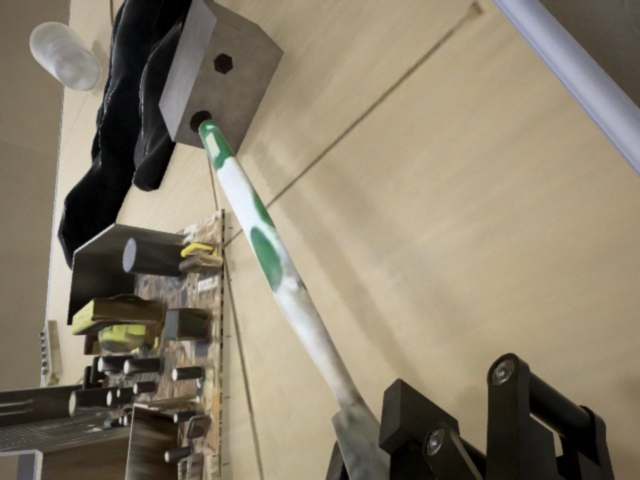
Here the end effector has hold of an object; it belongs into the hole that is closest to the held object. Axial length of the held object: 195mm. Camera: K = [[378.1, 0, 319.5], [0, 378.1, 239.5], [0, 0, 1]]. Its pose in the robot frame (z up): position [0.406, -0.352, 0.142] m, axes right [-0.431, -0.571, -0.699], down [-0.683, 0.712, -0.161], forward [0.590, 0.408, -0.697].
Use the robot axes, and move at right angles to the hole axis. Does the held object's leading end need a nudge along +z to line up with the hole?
Yes

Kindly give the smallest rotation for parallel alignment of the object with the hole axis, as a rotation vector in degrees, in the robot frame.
[0, -1, -2]

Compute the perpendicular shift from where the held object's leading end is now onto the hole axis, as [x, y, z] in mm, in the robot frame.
[0.0, 0.1, 2.3]

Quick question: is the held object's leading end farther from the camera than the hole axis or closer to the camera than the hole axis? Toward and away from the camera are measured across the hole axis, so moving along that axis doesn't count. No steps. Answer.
Farther

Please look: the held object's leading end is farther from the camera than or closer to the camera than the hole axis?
Farther

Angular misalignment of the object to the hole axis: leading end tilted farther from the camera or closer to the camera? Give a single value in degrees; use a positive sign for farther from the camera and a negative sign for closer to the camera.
2

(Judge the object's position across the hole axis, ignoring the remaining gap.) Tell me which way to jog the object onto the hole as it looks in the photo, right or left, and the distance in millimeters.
Left, 1.6 millimeters

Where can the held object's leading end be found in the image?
(207, 128)

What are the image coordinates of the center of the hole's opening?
(200, 121)

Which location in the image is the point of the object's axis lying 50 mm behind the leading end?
(235, 181)

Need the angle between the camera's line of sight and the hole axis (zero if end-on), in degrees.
31°

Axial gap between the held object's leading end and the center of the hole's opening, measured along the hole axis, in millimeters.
5.9 mm

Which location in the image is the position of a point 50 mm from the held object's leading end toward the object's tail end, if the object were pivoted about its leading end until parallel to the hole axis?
(235, 184)

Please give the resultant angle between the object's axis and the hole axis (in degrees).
2°
